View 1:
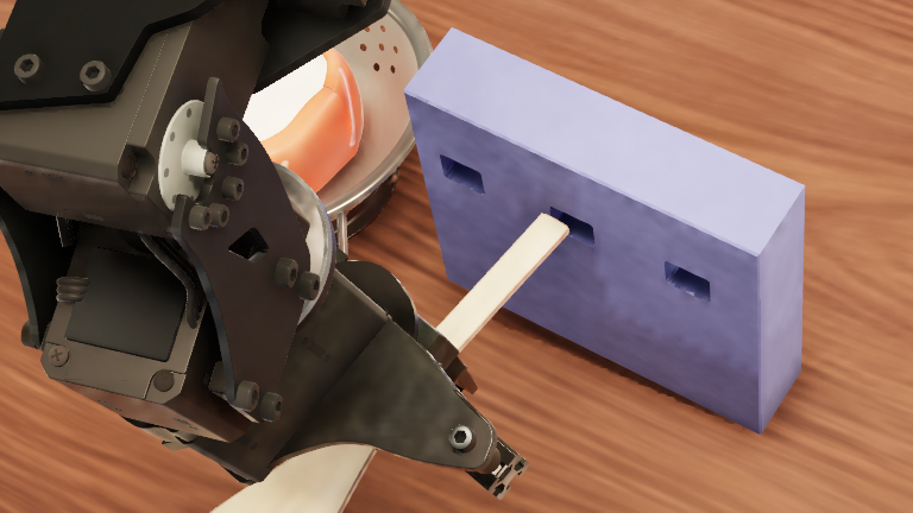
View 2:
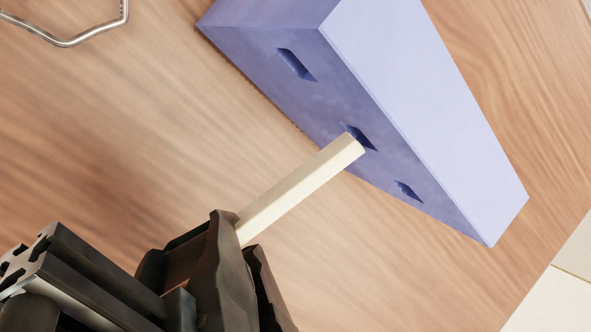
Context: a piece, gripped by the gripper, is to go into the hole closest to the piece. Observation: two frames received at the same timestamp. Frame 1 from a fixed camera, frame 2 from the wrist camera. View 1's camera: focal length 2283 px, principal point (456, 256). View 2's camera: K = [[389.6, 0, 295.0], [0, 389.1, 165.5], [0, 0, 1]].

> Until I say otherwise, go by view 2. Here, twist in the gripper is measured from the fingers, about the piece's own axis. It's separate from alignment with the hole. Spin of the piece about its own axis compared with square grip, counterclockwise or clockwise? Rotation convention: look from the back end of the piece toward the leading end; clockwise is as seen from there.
Clockwise

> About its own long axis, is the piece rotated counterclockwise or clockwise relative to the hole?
Clockwise

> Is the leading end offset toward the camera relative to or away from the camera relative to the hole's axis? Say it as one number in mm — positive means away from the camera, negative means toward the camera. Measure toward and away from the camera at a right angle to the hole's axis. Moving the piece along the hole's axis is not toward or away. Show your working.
View 2: leading end at (357, 140), hole at (358, 136)
View 1: leading end at (557, 221), hole at (572, 227)
Let g be the gap along the axis, d the offset away from view 2's camera, and s the offset to the right in view 2
s ≈ 0.4 mm
In view 2 it looks 1.0 mm out along the axis: 0.97 g + 0.23 d = 1.0
In view 1 it looks -3.8 mm across the axis (right is positive): 0.87 d + 0.49 s = -3.8
Solving: g = 2.1 mm, d = -4.6 mm
Answer: -4.6

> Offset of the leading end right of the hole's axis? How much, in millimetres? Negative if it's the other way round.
0.4

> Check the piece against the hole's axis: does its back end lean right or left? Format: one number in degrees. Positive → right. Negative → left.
-13
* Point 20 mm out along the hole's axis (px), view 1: (529, 288)
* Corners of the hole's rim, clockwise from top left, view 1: (549, 205), (592, 226), (595, 248), (552, 228)
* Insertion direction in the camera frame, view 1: [0.54, -0.75, 0.39]
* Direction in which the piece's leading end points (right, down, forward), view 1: [0.66, -0.73, 0.20]
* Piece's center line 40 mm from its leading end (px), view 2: (253, 222)
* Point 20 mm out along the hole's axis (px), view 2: (319, 186)
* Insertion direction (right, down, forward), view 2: [0.62, -0.78, 0.08]
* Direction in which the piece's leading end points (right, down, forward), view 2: [0.79, -0.62, 0.06]
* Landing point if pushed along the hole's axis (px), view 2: (362, 134)
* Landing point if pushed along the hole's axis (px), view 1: (562, 214)

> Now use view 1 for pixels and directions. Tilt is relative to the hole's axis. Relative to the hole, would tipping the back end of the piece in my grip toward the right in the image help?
Yes
